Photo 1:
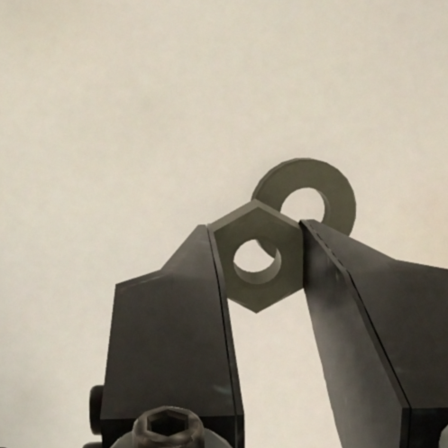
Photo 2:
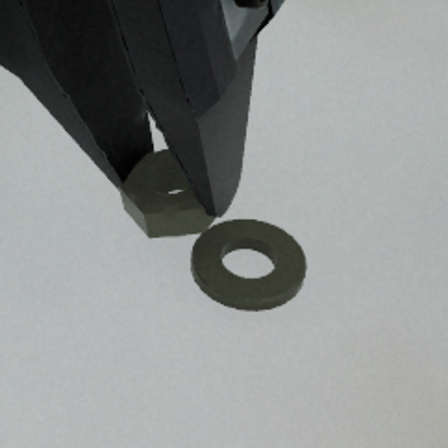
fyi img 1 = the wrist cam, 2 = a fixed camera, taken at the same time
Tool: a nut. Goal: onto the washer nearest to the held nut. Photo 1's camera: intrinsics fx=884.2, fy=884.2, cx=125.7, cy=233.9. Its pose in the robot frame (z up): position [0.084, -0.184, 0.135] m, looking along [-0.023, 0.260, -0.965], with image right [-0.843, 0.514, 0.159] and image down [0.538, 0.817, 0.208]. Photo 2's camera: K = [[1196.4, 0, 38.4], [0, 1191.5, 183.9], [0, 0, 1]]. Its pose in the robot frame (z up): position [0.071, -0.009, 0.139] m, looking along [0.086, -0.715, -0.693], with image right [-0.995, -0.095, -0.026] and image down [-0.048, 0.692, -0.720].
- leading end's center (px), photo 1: (253, 249)
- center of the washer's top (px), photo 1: (305, 213)
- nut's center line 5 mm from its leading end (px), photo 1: (256, 259)
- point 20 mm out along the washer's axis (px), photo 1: (357, 240)
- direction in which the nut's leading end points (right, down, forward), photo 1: [0.04, -0.28, 0.96]
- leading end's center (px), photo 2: (178, 207)
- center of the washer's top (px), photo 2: (248, 257)
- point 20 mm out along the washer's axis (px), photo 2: (262, 161)
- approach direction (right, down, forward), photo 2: [0.03, 0.72, 0.69]
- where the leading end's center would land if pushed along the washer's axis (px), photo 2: (175, 242)
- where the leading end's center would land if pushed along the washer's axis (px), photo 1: (239, 238)

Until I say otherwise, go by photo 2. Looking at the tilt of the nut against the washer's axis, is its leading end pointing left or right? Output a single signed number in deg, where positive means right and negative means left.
12.2

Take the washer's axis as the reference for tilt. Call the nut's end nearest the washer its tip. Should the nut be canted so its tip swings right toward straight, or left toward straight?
Left

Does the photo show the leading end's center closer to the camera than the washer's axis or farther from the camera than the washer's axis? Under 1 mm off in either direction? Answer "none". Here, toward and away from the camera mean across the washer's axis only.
farther

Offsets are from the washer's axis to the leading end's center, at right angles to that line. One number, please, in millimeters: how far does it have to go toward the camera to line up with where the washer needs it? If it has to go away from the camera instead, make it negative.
+1 mm

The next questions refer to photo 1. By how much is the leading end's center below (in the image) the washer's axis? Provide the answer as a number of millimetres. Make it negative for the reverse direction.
4

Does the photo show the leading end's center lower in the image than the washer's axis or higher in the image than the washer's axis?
lower
